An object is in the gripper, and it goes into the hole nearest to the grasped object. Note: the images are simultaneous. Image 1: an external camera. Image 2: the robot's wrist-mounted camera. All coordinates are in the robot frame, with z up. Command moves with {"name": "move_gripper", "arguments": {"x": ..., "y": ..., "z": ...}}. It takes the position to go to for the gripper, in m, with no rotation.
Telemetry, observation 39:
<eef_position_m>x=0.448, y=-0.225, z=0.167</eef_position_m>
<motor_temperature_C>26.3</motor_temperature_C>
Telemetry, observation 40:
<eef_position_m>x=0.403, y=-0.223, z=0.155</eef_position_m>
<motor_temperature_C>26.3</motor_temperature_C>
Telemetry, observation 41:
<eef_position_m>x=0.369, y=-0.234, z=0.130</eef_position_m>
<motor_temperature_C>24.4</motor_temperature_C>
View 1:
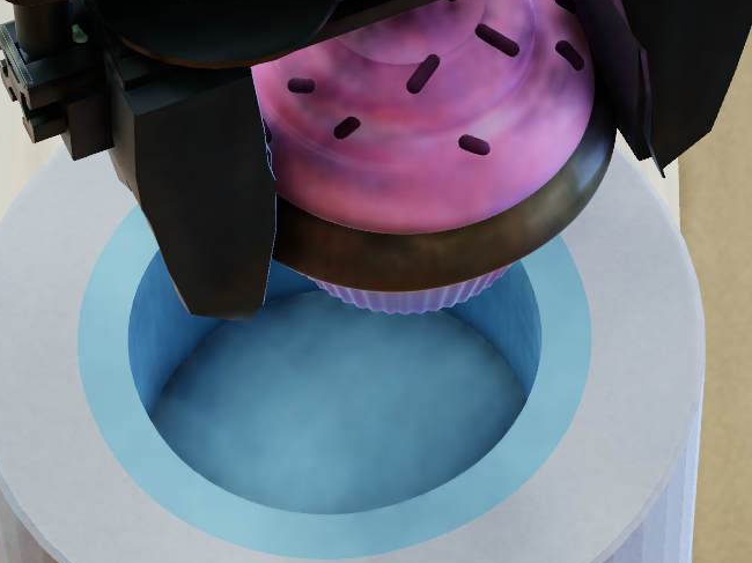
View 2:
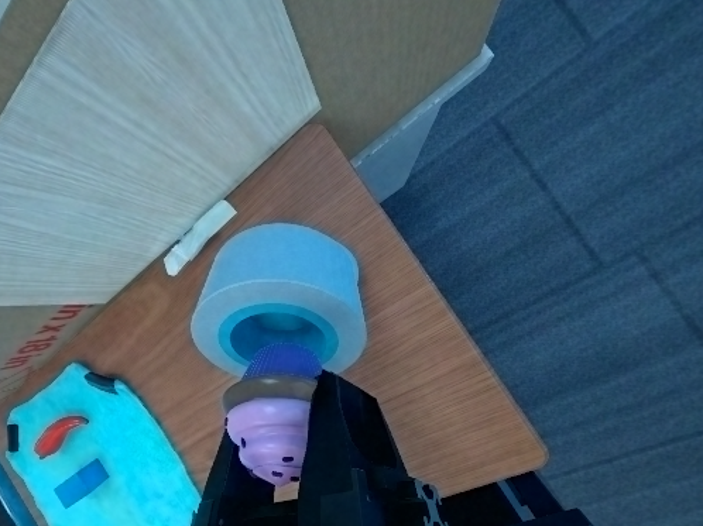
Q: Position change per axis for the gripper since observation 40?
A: x=-0.034, y=-0.011, z=-0.025
